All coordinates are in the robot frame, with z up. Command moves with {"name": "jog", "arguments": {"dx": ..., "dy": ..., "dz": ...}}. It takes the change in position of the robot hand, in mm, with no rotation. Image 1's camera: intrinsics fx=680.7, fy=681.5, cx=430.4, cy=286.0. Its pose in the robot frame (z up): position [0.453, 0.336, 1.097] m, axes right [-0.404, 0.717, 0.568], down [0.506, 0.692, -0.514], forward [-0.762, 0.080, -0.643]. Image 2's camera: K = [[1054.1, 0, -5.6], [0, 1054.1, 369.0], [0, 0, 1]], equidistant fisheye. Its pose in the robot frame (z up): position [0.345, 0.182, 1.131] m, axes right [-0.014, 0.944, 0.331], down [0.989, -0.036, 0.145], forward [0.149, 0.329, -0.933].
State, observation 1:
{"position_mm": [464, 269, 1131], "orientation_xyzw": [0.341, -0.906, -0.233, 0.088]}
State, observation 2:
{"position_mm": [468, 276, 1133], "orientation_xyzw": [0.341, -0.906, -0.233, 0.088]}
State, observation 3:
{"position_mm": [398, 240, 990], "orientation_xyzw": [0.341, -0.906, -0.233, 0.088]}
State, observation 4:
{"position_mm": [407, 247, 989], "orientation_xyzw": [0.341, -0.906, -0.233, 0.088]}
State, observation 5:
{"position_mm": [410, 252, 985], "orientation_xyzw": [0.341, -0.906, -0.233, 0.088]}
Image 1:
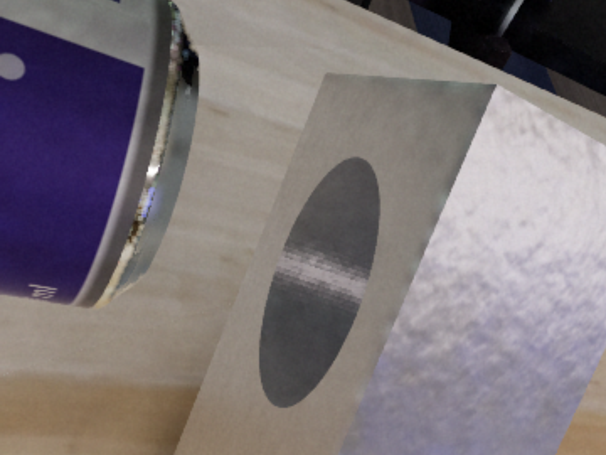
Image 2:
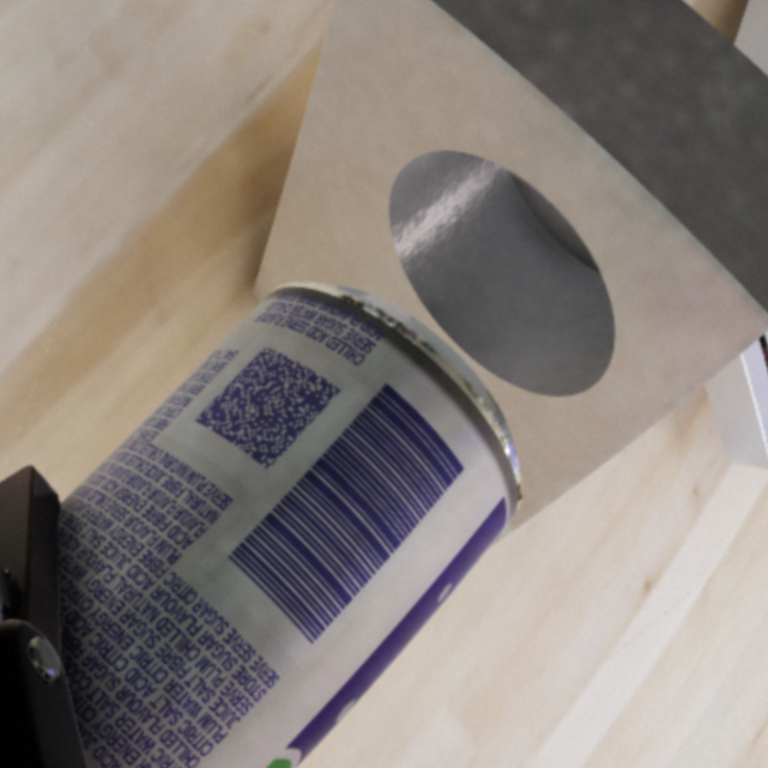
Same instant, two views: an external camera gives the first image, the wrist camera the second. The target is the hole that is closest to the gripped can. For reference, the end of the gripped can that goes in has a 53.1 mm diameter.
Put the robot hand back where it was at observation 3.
{"name": "jog", "arguments": {"dx": -12, "dy": -12, "dz": 5}}
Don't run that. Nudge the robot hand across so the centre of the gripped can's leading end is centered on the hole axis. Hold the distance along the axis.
{"name": "jog", "arguments": {"dx": 3, "dy": 2, "dz": -12}}
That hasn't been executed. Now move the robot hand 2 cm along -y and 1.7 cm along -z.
{"name": "jog", "arguments": {"dx": 0, "dy": -20, "dz": -17}}
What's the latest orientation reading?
[0.341, -0.906, -0.233, 0.088]
